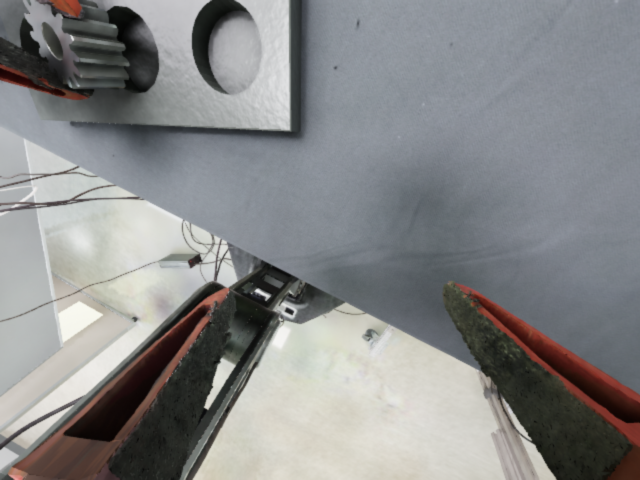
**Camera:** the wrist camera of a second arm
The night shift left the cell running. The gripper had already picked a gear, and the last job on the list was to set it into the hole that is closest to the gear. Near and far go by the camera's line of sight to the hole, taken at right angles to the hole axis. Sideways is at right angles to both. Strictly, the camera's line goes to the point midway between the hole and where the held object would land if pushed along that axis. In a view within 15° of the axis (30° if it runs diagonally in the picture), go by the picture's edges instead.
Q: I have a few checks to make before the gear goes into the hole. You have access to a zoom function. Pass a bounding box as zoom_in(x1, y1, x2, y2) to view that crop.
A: zoom_in(10, 0, 200, 190)
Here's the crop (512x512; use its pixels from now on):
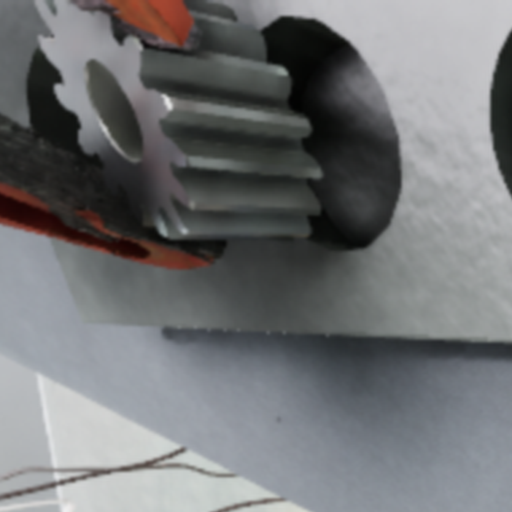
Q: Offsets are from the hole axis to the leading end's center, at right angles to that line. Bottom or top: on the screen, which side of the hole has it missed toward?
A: bottom
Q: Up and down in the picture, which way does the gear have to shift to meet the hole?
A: Up
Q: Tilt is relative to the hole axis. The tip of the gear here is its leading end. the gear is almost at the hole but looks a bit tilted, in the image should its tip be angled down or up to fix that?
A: its tip should be angled down.
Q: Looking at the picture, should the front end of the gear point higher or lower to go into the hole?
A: lower
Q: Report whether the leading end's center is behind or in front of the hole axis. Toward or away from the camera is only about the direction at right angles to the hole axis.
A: behind
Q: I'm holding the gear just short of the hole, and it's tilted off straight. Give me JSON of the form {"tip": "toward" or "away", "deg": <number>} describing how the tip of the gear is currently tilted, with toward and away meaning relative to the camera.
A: {"tip": "toward", "deg": 10.5}
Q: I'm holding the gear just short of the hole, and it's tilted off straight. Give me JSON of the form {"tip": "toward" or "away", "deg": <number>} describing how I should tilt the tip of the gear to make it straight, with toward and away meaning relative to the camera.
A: {"tip": "away", "deg": 10.5}
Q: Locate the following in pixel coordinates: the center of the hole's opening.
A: (319,140)
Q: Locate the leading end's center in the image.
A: (257,131)
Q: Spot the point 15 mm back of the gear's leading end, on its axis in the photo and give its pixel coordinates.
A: (176,120)
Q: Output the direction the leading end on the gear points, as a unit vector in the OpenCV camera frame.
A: [0.45, -0.46, 0.77]
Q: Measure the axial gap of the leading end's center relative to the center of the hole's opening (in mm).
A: 7
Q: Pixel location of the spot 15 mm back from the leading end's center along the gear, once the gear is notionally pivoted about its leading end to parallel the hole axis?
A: (182,108)
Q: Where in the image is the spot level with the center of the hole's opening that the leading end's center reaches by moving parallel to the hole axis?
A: (288,141)
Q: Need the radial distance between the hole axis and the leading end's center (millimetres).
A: 9
